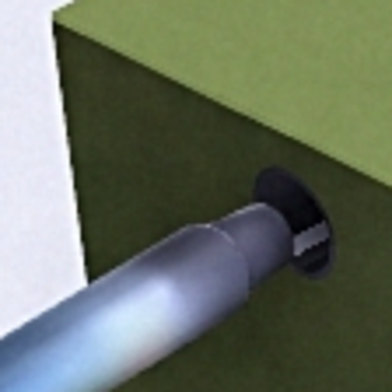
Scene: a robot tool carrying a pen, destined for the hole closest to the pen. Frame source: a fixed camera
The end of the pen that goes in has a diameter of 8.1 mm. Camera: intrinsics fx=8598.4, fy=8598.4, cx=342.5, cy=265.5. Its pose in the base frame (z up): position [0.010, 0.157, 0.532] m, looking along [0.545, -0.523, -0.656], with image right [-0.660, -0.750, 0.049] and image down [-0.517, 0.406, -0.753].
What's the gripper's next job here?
Swing the pen's tail end 7° farther from the camera, pivoting on its leading end. Shift the pen 0.6 mm closer to the camera. Then guide it straight in.
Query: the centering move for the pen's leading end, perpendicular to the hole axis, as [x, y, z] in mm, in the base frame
[-0.5, 0.0, 0.3]
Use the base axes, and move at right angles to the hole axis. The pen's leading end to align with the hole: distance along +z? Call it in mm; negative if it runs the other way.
0.3
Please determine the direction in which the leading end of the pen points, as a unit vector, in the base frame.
[0.11, -0.99, -0.07]
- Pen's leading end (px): (268, 234)
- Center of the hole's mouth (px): (294, 223)
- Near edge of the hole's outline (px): (319, 209)
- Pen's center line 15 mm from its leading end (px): (142, 311)
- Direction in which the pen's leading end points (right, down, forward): [0.66, -0.41, 0.63]
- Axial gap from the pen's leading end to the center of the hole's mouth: 2.3 mm
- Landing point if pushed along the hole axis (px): (290, 223)
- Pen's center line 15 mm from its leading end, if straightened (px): (128, 312)
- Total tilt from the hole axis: 7°
